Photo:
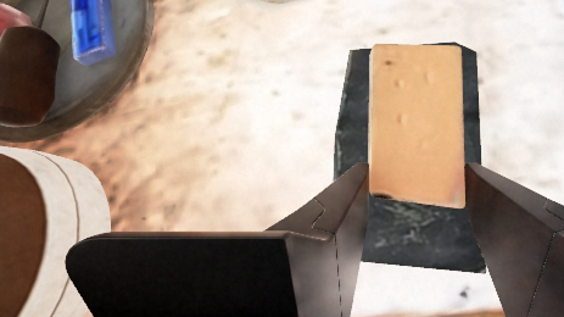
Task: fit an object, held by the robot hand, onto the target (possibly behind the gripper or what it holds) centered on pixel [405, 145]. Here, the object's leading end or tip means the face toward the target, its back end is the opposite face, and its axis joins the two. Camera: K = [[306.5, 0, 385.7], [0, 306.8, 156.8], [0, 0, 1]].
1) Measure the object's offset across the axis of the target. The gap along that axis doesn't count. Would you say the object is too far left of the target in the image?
No
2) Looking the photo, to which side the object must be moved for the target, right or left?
Left
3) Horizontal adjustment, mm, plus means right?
-3.6 mm
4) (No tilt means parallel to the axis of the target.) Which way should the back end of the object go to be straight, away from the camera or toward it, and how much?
Away from the camera, 7 degrees.
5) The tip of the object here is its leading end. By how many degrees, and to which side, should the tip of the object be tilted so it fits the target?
9° to the right
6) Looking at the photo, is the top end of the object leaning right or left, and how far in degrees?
Right, 9°
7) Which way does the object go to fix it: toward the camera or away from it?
Toward the camera, 2.5 mm.
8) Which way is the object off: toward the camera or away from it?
Away from the camera, 2.5 mm.
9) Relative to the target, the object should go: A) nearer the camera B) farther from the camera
A
